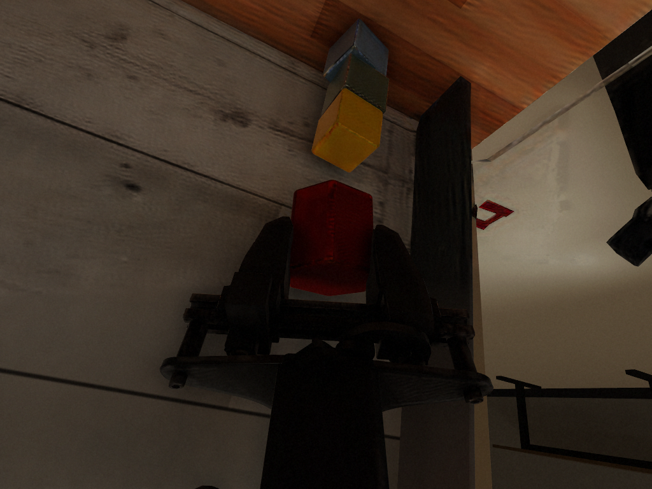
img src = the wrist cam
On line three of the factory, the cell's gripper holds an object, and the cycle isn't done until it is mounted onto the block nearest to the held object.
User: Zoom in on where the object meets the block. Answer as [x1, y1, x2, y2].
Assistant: [190, 80, 460, 350]
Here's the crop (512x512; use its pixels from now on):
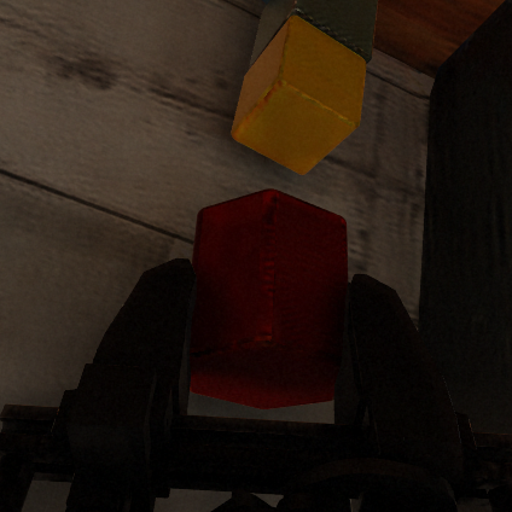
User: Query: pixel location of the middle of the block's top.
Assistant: (292, 133)
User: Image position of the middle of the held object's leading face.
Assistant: (270, 237)
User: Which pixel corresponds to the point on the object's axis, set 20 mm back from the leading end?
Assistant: (267, 303)
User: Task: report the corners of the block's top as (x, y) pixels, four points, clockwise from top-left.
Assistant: (277, 80), (358, 128), (304, 177), (229, 139)
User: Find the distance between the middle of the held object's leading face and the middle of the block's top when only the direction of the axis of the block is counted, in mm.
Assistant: 42
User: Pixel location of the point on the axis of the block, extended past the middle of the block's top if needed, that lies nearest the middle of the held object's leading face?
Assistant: (271, 248)
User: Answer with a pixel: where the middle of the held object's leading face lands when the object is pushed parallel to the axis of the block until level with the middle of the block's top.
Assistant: (291, 121)
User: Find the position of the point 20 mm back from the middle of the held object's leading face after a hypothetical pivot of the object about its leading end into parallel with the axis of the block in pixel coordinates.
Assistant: (258, 302)
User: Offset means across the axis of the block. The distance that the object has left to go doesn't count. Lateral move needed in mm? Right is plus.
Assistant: 1 mm
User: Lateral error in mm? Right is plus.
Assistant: -1 mm
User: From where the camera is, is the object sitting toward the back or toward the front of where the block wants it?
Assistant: front
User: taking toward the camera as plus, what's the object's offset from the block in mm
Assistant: +5 mm
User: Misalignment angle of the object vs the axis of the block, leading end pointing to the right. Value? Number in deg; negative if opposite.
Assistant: -6
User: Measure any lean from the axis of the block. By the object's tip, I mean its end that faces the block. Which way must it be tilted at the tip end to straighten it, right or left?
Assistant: right
